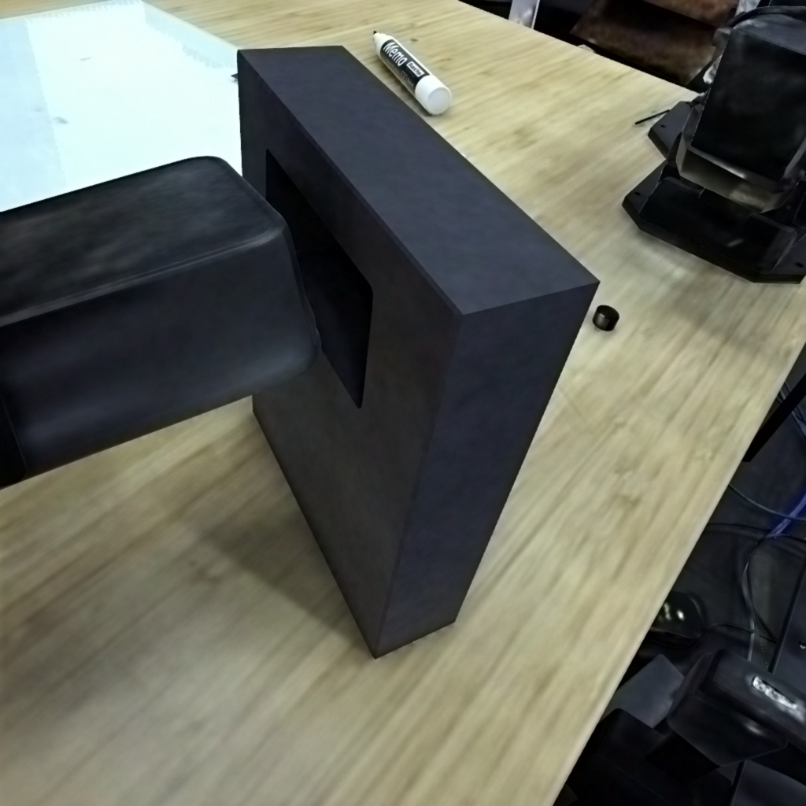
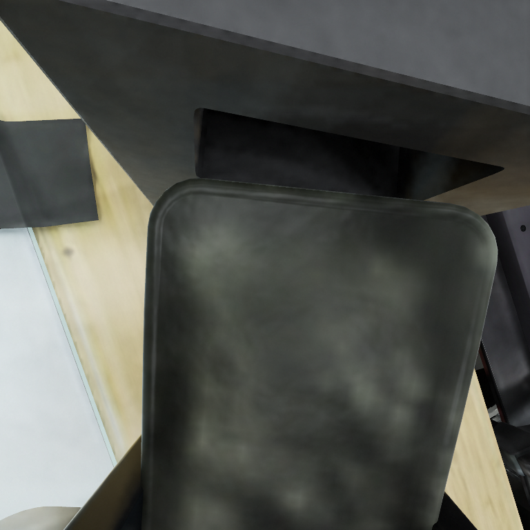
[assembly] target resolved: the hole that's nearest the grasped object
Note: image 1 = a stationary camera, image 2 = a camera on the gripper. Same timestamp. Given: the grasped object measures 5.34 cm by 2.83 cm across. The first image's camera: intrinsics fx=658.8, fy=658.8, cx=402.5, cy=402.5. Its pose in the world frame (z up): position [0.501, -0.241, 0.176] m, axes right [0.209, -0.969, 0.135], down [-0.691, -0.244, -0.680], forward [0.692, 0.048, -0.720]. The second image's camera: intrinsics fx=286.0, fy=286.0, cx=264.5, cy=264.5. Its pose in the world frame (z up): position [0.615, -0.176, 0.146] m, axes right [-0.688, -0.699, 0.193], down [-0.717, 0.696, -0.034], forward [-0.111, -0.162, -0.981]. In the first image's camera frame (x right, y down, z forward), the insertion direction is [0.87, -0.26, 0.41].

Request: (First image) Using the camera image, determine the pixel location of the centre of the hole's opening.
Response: (310, 274)

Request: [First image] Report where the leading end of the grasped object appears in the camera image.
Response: (274, 248)

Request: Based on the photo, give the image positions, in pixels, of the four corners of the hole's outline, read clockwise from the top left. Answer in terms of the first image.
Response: (264, 144), (376, 293), (360, 412), (266, 261)

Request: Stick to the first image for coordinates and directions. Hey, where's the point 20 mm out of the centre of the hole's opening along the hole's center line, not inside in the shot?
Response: (218, 291)

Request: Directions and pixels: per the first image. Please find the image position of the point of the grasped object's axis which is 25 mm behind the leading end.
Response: (155, 288)

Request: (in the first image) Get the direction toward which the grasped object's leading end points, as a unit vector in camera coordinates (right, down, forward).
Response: [0.88, -0.38, 0.29]

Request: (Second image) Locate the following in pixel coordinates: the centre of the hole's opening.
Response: (328, 174)

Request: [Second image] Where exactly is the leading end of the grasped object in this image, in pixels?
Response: (314, 195)

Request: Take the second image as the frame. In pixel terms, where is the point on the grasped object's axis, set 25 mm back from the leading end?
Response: (298, 322)

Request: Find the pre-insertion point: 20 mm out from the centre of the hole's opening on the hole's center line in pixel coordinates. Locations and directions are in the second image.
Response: (321, 269)

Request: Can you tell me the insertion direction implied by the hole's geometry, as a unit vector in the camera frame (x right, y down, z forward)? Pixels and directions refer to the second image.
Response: [0.09, -0.99, 0.05]

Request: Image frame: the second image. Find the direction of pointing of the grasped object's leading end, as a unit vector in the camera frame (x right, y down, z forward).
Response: [0.10, -0.99, -0.11]

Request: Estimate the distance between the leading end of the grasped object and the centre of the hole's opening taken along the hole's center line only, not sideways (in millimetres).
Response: 6.4

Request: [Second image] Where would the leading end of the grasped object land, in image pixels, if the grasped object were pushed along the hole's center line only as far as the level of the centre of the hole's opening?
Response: (317, 162)

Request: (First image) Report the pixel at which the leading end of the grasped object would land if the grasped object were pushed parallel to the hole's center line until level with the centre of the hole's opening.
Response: (303, 243)

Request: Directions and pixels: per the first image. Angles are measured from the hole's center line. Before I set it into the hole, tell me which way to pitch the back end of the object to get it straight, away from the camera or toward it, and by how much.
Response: Toward the camera by 5.0°

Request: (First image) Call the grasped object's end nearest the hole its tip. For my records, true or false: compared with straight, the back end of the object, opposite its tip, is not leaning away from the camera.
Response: False

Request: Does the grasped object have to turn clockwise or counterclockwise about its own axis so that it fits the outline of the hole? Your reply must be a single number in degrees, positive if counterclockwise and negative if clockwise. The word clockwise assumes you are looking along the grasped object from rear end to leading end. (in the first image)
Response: -11.8

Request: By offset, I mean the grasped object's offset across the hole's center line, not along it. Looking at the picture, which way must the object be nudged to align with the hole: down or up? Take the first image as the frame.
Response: Down

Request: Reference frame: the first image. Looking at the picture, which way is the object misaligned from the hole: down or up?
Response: Up

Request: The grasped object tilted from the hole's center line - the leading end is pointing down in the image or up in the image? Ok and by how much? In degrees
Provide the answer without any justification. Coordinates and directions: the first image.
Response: 8.2 degrees up

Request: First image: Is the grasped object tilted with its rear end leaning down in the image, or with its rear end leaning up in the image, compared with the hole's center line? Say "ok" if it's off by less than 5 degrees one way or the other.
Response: down

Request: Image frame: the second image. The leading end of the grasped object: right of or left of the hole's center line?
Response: left

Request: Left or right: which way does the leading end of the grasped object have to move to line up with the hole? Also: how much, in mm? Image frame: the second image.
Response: 2.5 mm right
